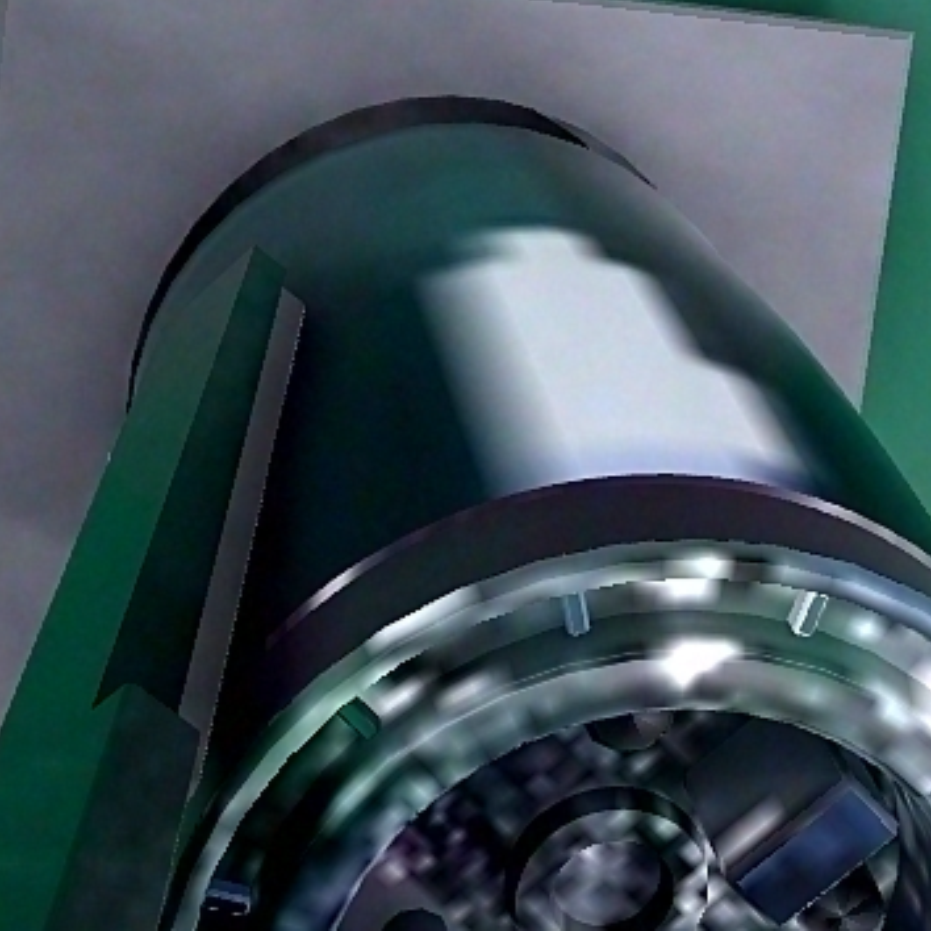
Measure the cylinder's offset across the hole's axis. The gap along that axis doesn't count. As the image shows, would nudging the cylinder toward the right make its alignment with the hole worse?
No
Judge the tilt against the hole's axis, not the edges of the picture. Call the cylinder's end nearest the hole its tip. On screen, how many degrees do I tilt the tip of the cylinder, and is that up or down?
9°, down
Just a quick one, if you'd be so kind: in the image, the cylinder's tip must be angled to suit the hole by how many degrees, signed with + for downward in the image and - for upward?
+9°
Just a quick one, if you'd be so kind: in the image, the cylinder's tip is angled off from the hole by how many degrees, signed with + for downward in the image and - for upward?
-9°
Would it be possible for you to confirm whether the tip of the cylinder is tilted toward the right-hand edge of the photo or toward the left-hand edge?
It is tilted toward the right-hand edge.
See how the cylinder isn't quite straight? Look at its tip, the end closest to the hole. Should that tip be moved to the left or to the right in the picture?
Left
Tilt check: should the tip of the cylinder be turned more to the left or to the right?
left
